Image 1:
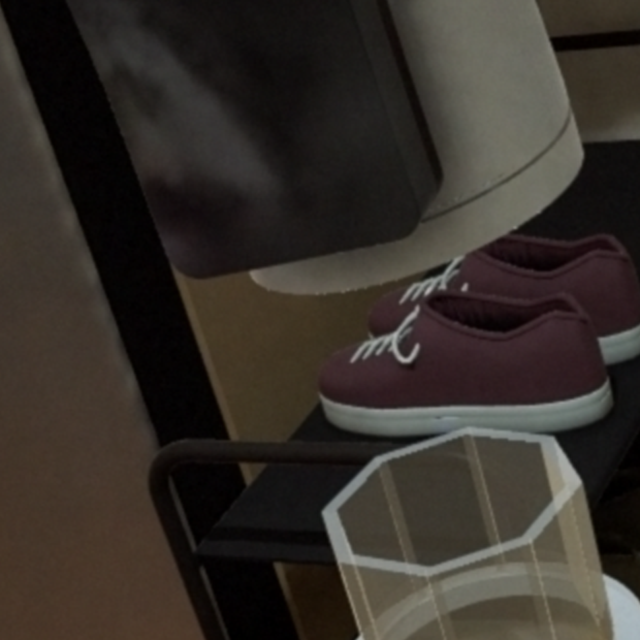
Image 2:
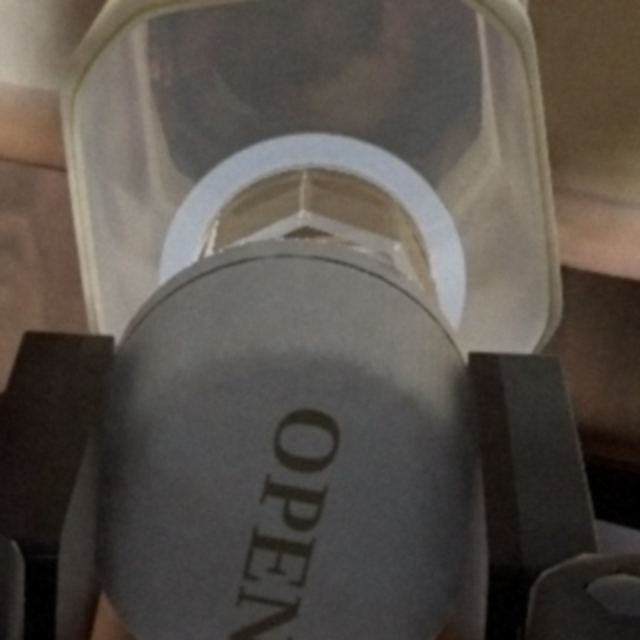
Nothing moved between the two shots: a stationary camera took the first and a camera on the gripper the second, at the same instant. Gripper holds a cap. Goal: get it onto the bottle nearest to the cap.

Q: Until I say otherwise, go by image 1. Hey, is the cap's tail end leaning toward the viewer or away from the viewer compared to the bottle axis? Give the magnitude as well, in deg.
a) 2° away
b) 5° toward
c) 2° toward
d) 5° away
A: a
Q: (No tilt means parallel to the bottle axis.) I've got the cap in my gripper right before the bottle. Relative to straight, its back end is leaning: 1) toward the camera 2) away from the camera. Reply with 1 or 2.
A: 2
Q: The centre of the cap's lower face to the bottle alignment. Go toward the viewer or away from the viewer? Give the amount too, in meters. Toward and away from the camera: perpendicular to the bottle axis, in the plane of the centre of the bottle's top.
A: toward, 0.0004 m
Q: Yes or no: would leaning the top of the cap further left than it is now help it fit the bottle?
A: no
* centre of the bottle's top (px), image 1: [449, 496]
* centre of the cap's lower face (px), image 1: [414, 207]
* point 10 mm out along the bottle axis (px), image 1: [425, 407]
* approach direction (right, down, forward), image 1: [0.22, 0.81, 0.55]
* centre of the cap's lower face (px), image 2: [289, 410]
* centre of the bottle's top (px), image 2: [310, 340]
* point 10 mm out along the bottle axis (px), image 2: [309, 373]
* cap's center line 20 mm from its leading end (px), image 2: [283, 527]
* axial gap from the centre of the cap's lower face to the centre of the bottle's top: 0.0291 m
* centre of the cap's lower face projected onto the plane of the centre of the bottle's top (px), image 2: [294, 307]
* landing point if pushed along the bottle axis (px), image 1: [485, 485]
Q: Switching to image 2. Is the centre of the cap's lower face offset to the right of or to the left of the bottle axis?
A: left
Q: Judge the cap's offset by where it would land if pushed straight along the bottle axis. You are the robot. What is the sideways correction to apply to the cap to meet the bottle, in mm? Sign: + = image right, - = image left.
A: +1.7 mm
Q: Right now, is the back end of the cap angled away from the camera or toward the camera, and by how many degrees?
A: Away from the camera, 6 degrees
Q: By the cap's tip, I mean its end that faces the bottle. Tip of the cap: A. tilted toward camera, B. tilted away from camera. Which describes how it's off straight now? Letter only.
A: A
